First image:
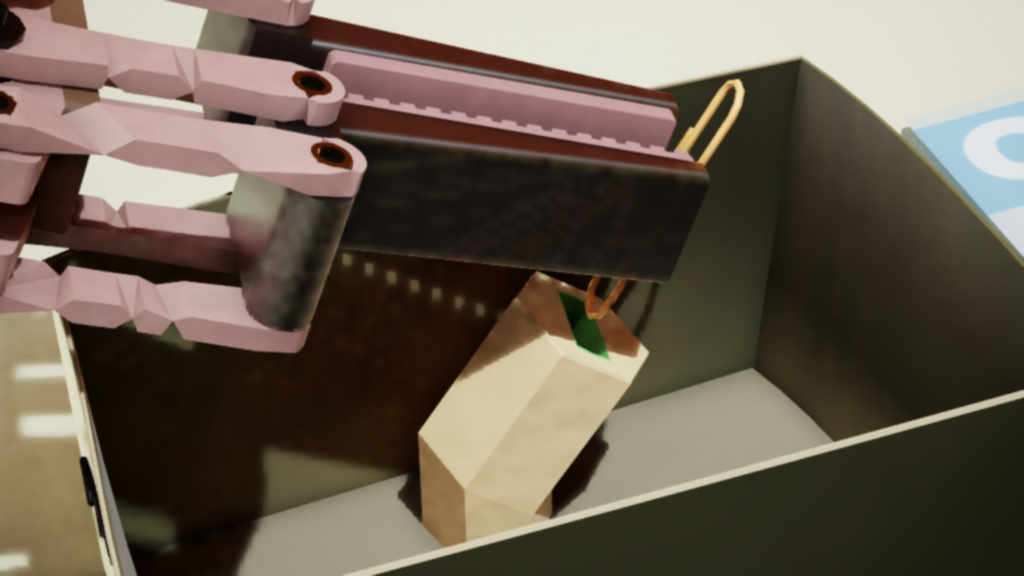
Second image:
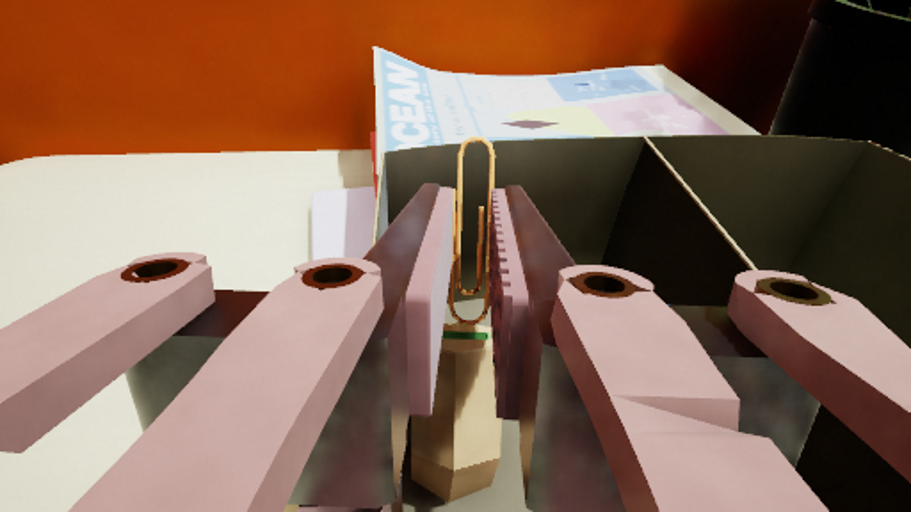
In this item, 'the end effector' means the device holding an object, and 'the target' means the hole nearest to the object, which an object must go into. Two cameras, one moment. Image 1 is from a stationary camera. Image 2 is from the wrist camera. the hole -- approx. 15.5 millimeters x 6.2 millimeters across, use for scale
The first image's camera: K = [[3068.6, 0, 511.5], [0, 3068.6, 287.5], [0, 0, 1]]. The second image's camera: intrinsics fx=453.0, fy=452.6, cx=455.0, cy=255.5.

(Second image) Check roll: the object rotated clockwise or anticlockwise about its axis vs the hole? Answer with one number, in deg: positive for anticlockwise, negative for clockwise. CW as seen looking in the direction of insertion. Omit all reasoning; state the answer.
-3.9
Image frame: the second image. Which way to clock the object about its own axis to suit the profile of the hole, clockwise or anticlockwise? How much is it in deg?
Anticlockwise, 3.9 degrees
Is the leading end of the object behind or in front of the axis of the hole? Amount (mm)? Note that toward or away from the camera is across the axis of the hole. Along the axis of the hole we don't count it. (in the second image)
In front, 2 mm
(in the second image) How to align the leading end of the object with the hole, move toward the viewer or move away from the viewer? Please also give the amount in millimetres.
Away, 2 mm
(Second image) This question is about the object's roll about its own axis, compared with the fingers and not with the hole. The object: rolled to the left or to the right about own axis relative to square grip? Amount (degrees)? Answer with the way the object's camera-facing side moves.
Left, 5.1 degrees
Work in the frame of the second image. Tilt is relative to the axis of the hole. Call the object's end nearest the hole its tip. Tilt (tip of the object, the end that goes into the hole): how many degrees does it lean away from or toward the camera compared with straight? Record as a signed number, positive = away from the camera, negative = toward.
3.4°
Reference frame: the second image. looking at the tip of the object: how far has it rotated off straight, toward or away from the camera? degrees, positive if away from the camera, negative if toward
+3.4°
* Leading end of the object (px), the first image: (587, 313)
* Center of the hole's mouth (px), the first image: (583, 325)
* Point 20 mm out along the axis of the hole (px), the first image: (651, 232)
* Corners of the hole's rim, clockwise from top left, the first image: (558, 290), (589, 303), (609, 360), (577, 347)
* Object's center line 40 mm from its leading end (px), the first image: (716, 117)
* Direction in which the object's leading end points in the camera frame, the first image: [-0.48, 0.76, 0.44]
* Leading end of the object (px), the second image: (468, 324)
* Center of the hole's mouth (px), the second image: (458, 335)
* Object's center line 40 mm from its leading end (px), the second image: (472, 166)
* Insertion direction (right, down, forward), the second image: [-0.01, 0.99, 0.13]
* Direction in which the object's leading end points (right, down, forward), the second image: [-0.02, 0.98, 0.19]
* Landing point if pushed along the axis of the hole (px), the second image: (468, 338)
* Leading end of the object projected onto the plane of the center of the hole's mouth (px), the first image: (575, 329)
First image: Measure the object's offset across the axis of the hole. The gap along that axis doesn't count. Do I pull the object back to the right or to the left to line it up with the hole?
right
